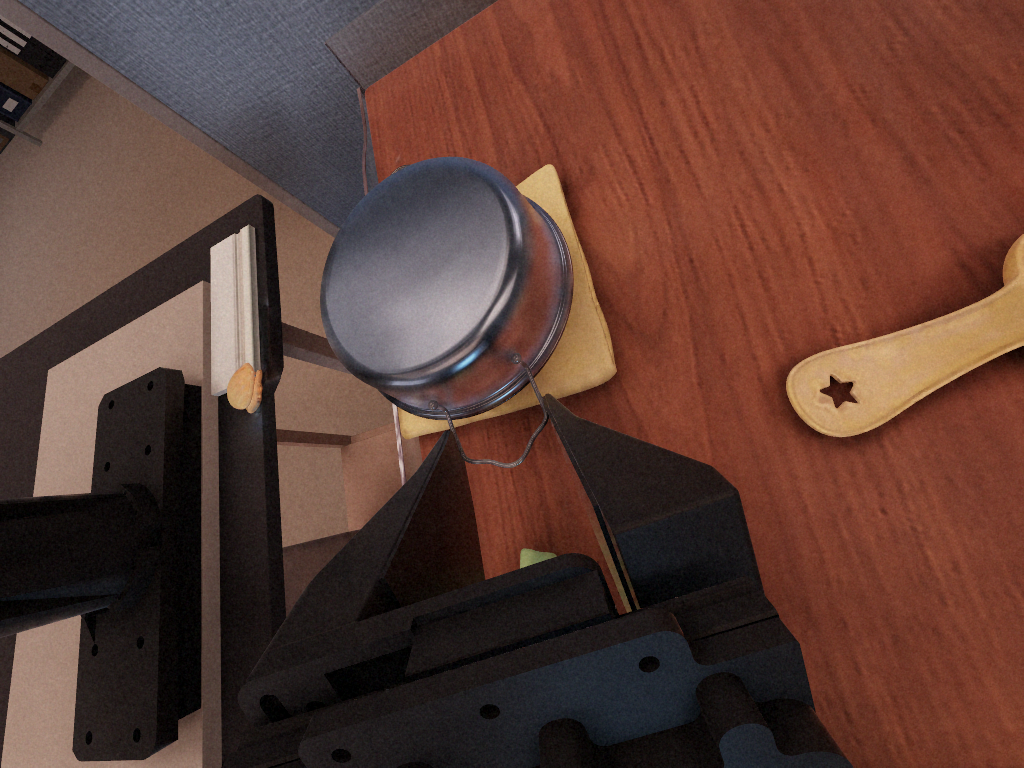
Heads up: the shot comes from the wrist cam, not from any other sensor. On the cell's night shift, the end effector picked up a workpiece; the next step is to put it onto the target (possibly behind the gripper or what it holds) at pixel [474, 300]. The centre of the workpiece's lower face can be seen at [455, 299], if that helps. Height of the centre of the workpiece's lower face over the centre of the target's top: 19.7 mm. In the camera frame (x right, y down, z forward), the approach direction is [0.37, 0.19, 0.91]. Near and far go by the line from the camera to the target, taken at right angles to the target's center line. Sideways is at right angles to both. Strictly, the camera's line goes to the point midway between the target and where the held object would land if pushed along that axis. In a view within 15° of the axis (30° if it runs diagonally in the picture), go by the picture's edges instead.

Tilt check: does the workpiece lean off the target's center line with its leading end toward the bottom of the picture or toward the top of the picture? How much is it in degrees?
1 deg down

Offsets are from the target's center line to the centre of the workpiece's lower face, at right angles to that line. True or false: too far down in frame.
True

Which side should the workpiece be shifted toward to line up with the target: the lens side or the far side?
the far side

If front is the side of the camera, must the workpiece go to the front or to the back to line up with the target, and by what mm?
To the back, 6.3 mm.

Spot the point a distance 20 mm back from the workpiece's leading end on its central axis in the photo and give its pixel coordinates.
[427, 278]

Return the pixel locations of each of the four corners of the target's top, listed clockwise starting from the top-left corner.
[373, 251], [552, 162], [615, 369], [398, 436]

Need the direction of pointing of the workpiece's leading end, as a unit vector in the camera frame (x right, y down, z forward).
[0.37, 0.20, 0.91]

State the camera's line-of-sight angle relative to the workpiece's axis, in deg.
38

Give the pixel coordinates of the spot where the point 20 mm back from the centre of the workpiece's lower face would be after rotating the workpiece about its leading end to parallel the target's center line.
[427, 279]
